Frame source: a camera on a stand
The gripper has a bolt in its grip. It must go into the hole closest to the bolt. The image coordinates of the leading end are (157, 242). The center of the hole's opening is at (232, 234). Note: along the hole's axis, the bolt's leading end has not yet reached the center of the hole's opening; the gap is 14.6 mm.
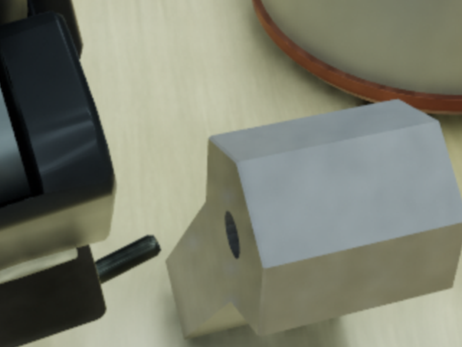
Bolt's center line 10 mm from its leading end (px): (107, 267)
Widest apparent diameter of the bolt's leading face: 23 px
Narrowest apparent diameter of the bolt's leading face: 3 px
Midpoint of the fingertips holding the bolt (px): (41, 307)
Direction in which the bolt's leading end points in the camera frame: [0.89, -0.45, 0.08]
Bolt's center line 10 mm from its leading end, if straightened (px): (103, 254)
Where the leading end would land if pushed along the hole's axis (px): (233, 225)
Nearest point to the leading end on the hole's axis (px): (156, 251)
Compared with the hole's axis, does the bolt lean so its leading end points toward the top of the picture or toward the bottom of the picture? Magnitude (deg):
Up, 15°
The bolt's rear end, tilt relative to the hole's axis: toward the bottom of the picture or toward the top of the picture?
Down
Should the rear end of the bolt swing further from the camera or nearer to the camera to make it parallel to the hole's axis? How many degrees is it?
Nearer, 16°
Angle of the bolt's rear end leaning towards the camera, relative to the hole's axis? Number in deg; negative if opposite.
-16
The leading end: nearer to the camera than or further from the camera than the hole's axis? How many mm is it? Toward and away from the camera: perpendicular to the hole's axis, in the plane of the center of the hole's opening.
Nearer, 3 mm
